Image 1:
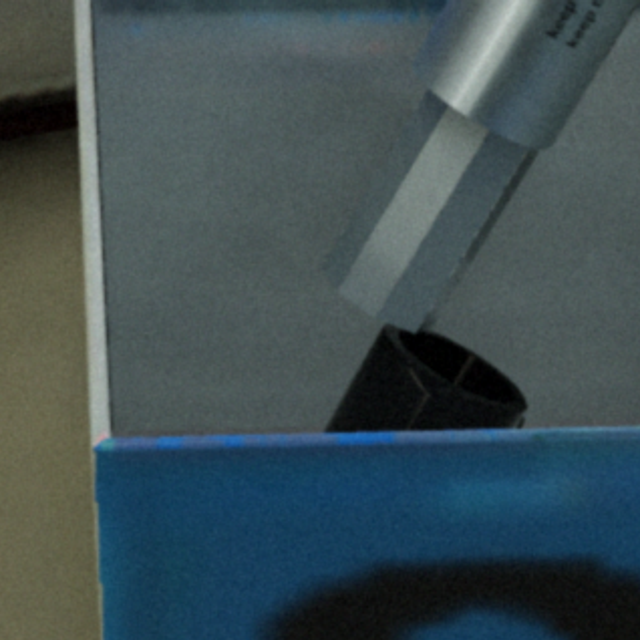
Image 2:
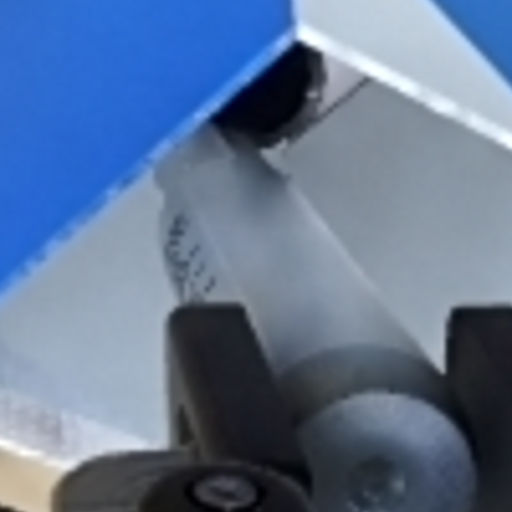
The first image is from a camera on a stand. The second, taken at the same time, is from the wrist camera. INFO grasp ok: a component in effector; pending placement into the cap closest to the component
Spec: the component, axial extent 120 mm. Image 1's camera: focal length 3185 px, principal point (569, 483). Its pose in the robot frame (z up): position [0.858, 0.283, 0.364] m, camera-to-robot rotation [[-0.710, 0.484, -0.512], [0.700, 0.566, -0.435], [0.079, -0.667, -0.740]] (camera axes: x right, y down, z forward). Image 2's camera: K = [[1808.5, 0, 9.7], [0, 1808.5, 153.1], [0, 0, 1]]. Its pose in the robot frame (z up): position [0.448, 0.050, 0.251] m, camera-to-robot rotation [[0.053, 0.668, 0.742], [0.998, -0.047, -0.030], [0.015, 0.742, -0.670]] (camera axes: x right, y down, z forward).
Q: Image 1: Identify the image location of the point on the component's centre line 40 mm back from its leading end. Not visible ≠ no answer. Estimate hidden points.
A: (532, 37)
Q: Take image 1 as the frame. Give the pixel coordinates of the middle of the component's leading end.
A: (376, 297)
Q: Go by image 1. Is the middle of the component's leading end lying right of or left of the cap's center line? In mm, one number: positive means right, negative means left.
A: -13.6
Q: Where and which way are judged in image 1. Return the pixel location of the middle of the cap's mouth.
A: (456, 365)
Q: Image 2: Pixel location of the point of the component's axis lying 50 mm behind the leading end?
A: (258, 260)
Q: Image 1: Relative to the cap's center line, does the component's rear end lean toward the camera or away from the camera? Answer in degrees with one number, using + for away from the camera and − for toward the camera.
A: -2
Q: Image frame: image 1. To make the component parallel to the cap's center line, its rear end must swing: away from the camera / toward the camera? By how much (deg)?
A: away, 2°
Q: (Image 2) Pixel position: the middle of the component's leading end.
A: (207, 174)
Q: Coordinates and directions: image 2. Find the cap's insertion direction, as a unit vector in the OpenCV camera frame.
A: [0.02, -0.17, 0.98]
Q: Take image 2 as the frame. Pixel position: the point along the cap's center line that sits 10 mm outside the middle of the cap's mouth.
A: (260, 87)
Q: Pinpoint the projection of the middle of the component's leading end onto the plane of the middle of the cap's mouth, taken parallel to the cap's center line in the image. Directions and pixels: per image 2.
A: (205, 169)
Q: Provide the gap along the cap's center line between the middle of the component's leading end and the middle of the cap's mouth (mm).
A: 4.5 mm
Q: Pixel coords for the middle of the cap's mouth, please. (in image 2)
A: (252, 78)
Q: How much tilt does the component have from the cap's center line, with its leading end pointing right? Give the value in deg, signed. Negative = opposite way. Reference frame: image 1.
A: -1
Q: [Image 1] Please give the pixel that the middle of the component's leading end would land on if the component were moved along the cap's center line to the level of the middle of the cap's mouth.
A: (359, 326)
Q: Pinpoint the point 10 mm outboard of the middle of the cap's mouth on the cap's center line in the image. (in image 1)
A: (493, 302)
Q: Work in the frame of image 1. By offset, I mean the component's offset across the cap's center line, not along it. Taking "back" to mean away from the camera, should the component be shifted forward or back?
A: back
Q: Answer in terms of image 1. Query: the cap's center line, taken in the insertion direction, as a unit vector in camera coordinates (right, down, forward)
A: [-0.50, 0.82, 0.27]
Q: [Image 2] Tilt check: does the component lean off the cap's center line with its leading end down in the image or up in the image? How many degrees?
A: up, 1°
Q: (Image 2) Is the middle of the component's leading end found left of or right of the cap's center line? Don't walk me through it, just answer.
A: left
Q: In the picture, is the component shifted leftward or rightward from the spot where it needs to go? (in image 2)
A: It's shifted leftward.
